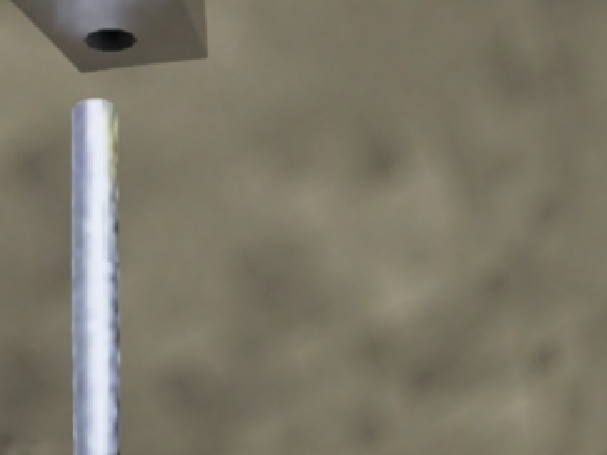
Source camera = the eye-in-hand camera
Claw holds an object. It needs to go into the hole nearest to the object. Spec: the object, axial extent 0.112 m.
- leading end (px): [94, 105]
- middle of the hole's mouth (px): [110, 40]
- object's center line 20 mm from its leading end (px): [95, 245]
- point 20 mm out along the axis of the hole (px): [112, 176]
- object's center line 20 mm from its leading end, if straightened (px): [96, 244]
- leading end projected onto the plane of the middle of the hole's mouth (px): [94, 52]

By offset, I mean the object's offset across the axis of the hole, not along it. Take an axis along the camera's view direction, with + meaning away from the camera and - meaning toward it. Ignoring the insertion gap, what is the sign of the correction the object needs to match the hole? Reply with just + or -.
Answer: -

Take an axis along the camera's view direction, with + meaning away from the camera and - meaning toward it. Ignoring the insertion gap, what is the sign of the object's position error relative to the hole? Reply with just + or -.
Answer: +

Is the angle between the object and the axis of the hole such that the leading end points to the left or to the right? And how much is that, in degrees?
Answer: 0 degrees

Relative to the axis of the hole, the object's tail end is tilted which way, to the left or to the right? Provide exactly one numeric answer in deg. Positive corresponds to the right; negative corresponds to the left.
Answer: 0

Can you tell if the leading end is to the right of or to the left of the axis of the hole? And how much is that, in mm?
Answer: 2.2 mm left

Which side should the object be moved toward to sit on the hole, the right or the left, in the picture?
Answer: right
